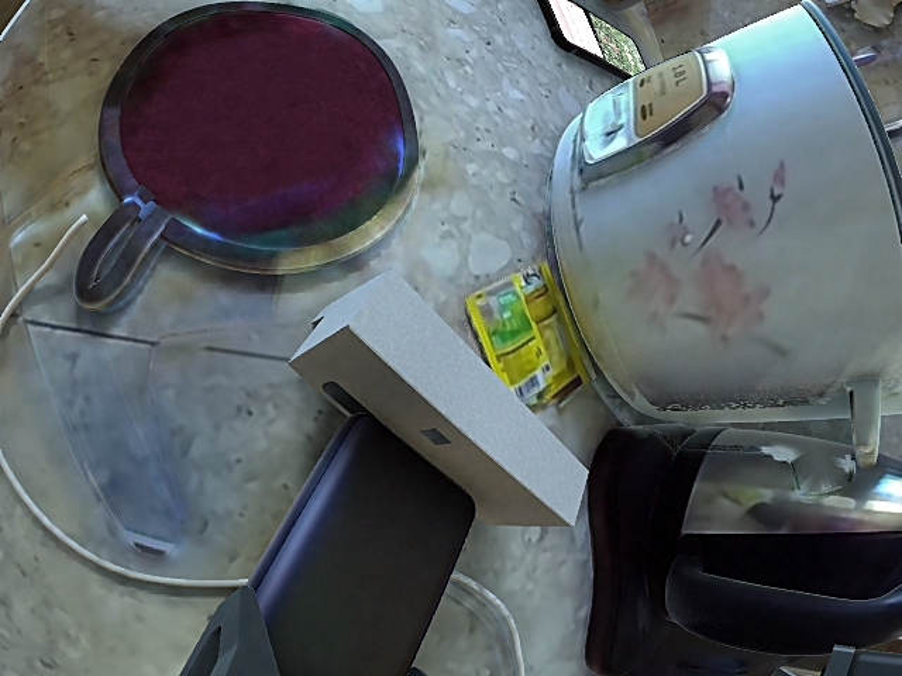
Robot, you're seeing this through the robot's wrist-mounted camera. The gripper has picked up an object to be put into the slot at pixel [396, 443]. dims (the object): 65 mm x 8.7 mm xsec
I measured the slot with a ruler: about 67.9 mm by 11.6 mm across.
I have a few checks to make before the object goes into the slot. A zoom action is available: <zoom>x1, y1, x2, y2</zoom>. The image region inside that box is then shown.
<zoom>270, 216, 730, 676</zoom>
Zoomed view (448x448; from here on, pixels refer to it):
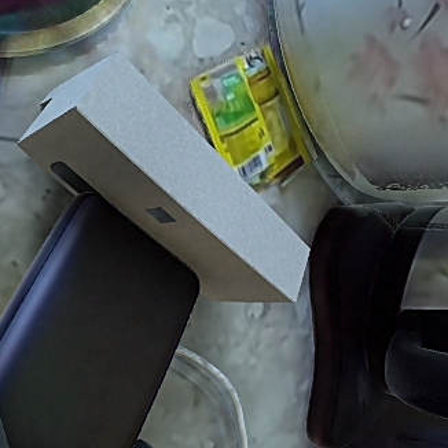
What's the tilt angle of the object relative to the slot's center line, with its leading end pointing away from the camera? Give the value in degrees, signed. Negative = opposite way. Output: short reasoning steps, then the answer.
If it were straight, the object would be seen about 68° from end-on
It's seen about 67° from end-on
Its rear end leans 68 - 67 = 1° toward the camera, so its leading end points away from the camera
Final answer: +1
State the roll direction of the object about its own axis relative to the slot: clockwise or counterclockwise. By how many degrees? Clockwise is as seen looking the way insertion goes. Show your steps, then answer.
Across its leading end, its midline runs from [90, 189] to [194, 275]
Matched to the slot, that would run from [89, 189] to [195, 275]
So it's rolled about 1° clockwise
Final answer: Clockwise, 1 degree
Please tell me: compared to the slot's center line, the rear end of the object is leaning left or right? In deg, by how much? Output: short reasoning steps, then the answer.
Leading end at [146, 236]
50 mm back along its center line: [87, 356]
If it were straight, that would be at [85, 356]
The difference has a component of 1.4 px right
At about 3.04 px/mm, that's 1.4 / 3.04 = 0.5 mm
Its rear end leans asin(0.5 / 50) = 1° that way, so its leading end points left
Final answer: Right, 1 degree
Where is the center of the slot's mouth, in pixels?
[122, 221]
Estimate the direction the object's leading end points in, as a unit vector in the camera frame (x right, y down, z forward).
[0.36, -0.69, 0.63]
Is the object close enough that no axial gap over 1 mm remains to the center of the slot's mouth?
Yes
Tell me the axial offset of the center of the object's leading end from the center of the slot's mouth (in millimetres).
0.1 mm
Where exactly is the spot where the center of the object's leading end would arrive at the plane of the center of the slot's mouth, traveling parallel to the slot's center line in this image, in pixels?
[146, 236]
